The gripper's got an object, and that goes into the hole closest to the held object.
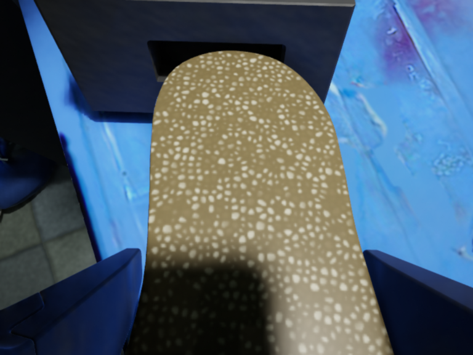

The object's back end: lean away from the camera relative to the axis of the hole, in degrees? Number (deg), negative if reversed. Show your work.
Leading end at [236, 66]
50 mm back along its center line: [234, 164]
If it were straight, that would be at [231, 165]
The difference has a component of 0.5 px nearer to the camera
At about 1.52 px/mm, that's 0.5 / 1.52 = 0.3 mm
Its back end leans asin(0.3 / 50) = 0° that way
So: 0

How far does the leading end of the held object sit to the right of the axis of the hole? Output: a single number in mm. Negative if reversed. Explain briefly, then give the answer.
Leading end at [236, 66], hole at [217, 64]
Gap along the axis ≈ 3.2 mm
Pushed straight in, it lands at [237, 61]
Its miss has a component of 19.5 px to the right
Scale that way ≈ 2.31 px/mm
Offset = 19.5 / 2.31 = 8.4 mm
So: 8.4

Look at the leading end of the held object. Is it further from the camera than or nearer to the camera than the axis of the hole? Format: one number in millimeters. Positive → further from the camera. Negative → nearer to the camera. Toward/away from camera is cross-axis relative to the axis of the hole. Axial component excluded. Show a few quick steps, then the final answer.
Leading end at [236, 66], hole at [217, 64]
Gap along the axis ≈ 3.2 mm
Pushed straight in, it lands at [237, 61]
Its miss has a component of 5.3 px nearer to the camera
Scale that way ≈ 1.81 px/mm
Offset = 5.3 / 1.81 = 2.9 mm
So: -2.9

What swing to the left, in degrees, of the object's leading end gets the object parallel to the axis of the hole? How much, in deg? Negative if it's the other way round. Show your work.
Leading end at [236, 66]
50 mm back along its center line: [234, 164]
If it were straight, that would be at [231, 165]
The difference has a component of 3.6 px to the right
At about 2.82 px/mm, that's 3.6 / 2.82 = 1.3 mm
Its back end leans asin(1.3 / 50) = 1° that way, so its leading end points to the left
So: -1

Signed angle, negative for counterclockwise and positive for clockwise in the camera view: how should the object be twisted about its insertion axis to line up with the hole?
-3°

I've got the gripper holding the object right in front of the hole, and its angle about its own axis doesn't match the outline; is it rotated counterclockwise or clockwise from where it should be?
It's rotated 3° clockwise from where it should be.

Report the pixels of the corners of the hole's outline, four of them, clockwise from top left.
[146, 40], [286, 44], [280, 85], [156, 81]

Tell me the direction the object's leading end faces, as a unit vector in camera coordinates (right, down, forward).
[0.02, -0.86, 0.51]
